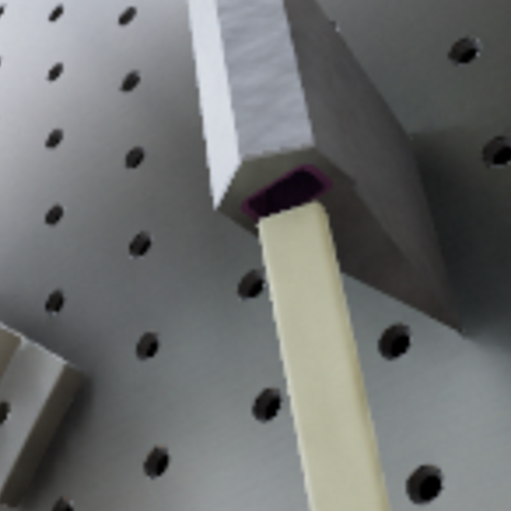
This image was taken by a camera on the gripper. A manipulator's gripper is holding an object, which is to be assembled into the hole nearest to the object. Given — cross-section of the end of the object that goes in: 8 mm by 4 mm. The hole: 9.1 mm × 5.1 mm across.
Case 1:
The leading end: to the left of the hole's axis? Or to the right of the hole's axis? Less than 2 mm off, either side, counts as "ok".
ok

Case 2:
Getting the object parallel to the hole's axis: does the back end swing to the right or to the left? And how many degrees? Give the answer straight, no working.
1° left

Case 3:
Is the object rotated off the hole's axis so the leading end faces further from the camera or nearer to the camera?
Nearer

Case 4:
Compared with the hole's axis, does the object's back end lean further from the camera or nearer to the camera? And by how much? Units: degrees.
5° further

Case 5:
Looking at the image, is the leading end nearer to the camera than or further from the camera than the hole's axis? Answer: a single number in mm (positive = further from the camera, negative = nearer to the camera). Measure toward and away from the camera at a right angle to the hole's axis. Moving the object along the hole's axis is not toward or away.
+0.6

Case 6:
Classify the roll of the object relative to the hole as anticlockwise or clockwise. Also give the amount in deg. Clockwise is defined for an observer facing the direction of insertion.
18° clockwise

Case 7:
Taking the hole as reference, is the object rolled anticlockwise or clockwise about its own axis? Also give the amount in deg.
18° clockwise

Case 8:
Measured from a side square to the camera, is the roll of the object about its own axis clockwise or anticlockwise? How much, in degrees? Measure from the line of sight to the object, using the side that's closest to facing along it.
12° anticlockwise

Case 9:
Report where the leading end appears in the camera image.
[291, 215]

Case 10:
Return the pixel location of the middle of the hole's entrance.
[286, 195]

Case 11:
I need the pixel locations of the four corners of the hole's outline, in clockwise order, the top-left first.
[243, 204], [303, 166], [328, 187], [269, 222]

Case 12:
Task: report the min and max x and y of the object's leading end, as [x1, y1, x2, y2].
[257, 198, 325, 232]

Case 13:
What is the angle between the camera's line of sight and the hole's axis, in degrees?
48

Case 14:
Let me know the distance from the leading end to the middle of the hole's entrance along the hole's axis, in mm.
2.9

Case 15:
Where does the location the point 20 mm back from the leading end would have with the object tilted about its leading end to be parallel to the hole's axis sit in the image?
[316, 349]

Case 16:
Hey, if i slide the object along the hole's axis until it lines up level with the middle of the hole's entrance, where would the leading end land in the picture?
[288, 198]
